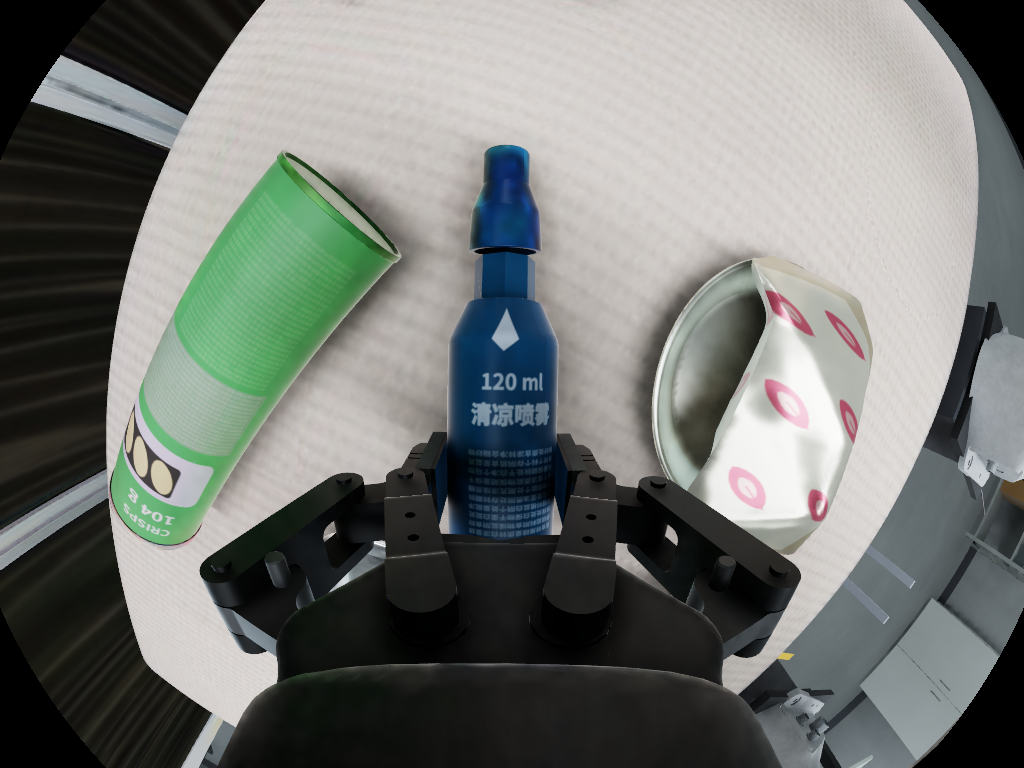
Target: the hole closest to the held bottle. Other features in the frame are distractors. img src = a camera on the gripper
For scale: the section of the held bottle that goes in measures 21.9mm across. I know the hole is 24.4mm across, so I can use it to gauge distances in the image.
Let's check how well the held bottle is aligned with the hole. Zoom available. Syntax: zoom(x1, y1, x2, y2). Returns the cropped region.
zoom(330, 210, 640, 520)
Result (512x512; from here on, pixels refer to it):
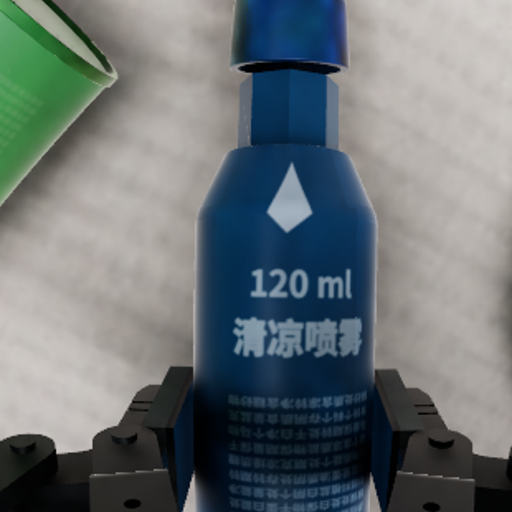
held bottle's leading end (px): (289, 84)
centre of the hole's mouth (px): (289, 69)
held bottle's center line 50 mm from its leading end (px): (285, 294)
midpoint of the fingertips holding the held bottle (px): (282, 412)
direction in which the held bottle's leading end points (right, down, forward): [0.02, -1.00, -0.01]
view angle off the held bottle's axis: 72.2 degrees
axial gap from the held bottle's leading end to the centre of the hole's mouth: 4 mm
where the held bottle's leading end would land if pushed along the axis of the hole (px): (289, 68)

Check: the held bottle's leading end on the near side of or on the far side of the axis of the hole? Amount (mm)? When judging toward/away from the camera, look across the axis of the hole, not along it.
Hard to tell from this view: probably between 5 mm to the near side and 8 mm to the far side. A closer look or another angle would help.

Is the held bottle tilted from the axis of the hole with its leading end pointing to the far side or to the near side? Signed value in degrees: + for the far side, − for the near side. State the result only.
11.3

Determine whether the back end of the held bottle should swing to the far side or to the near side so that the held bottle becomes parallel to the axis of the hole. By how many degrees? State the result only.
far side, 11.3 degrees
